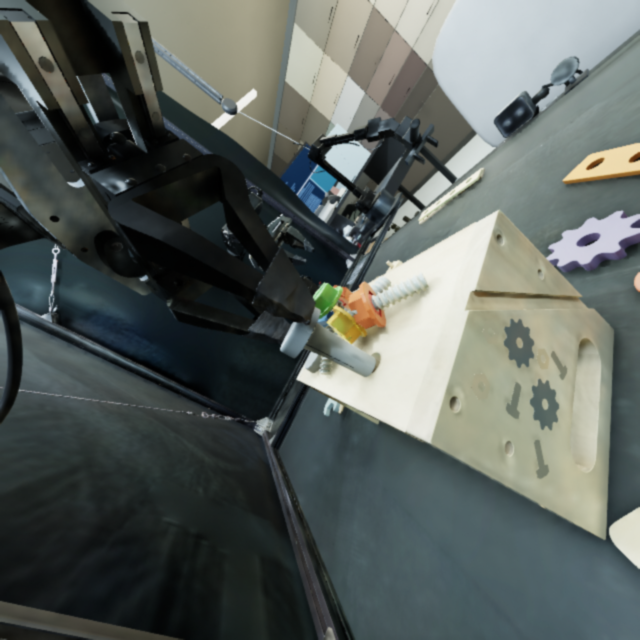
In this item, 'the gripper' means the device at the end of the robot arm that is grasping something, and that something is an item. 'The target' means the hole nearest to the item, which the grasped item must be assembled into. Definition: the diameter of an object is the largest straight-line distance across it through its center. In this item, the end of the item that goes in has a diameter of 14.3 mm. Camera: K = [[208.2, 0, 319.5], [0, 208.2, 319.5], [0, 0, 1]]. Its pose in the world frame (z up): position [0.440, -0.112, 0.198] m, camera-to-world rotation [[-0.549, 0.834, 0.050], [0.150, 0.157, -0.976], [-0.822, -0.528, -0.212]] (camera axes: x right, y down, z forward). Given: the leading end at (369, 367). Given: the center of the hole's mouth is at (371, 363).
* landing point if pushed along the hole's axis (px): (371, 368)
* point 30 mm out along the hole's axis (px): (334, 339)
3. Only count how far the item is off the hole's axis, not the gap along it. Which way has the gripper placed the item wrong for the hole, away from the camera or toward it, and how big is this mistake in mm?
Toward the camera, 3 mm.
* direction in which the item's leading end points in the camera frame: [0.86, 0.48, 0.17]
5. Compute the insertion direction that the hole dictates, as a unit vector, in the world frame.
[0.00, 0.00, -1.00]
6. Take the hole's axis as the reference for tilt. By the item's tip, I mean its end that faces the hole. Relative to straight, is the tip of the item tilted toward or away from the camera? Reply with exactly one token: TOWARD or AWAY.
TOWARD
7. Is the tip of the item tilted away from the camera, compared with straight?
No
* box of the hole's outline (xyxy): [363, 352, 380, 374]
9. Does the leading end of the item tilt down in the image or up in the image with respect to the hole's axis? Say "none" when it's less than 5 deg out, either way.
none
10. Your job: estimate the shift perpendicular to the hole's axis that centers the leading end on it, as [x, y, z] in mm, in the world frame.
[-2.8, -3.0, 0.0]
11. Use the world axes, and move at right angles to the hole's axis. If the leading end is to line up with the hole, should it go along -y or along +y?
-y
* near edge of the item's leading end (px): (373, 370)
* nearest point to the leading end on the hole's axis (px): (369, 361)
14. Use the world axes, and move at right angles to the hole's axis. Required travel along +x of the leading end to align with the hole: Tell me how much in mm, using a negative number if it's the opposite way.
-3
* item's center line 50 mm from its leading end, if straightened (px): (303, 326)
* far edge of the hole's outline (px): (366, 360)
